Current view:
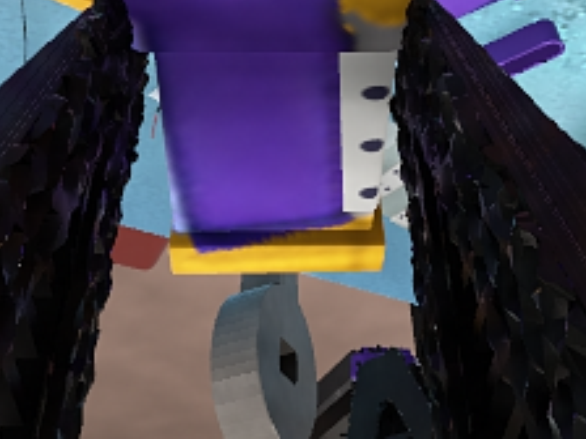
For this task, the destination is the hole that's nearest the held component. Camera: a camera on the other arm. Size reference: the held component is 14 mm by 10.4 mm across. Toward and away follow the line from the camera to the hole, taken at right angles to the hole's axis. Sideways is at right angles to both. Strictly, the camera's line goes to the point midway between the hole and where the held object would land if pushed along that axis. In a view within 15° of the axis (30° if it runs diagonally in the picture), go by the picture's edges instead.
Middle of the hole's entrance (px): (288,361)
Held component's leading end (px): (353,369)
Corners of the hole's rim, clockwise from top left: (280,335), (297,352), (297,387), (279,370)
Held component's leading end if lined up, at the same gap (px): (350,345)
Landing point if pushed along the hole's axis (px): (289,385)
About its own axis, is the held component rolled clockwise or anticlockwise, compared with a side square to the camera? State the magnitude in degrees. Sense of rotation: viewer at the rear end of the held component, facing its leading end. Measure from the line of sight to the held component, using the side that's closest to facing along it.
Clockwise, 17°
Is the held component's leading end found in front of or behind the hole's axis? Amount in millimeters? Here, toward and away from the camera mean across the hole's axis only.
Can't tell exactly from this view: somewhere between 4.0 mm in front and 7.0 mm behind. A closer look or another angle would help.
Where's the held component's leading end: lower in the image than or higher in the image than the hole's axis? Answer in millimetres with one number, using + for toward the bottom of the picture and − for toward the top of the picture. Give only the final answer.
7.1
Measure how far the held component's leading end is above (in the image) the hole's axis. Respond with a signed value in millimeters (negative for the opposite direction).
-7.1
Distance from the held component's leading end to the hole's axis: 7.2 mm
